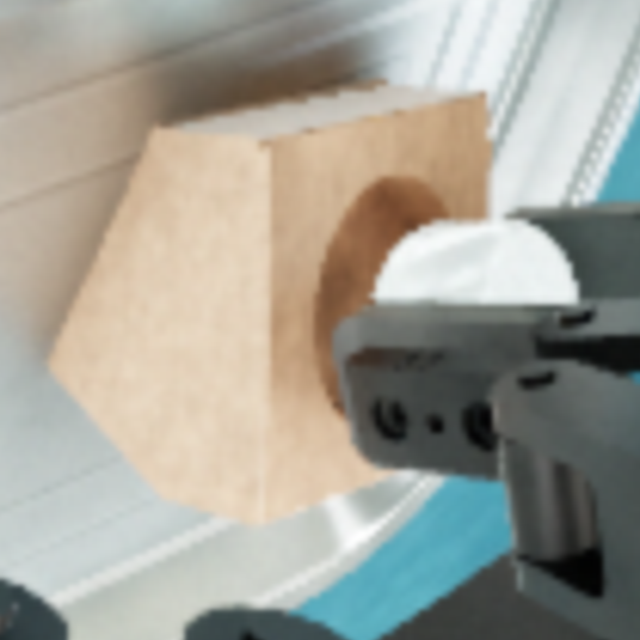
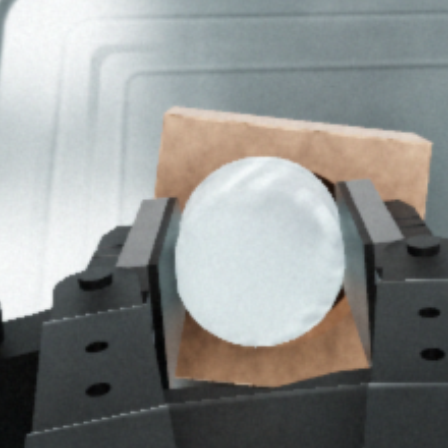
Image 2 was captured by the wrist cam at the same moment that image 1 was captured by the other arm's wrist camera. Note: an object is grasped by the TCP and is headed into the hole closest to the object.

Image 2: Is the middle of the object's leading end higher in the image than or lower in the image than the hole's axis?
Higher
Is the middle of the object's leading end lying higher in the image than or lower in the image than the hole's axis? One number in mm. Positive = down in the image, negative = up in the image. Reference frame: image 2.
-5.7
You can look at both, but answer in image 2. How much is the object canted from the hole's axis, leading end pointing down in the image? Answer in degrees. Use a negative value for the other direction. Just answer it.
-8
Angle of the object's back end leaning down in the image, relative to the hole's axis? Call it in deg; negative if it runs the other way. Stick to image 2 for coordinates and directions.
8
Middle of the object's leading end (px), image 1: (435, 336)
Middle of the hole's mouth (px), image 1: (390, 302)
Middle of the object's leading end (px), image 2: (260, 233)
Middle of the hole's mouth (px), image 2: (280, 255)
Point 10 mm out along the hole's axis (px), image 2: (281, 268)
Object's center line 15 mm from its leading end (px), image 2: (262, 263)
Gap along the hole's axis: 5.1 mm
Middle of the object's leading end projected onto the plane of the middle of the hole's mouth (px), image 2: (260, 227)
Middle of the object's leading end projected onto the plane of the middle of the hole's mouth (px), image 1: (408, 331)
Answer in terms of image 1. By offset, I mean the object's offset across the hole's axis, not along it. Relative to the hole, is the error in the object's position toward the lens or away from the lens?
Away from the lens
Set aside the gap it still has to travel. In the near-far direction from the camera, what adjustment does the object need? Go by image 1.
Move it nearer the camera.
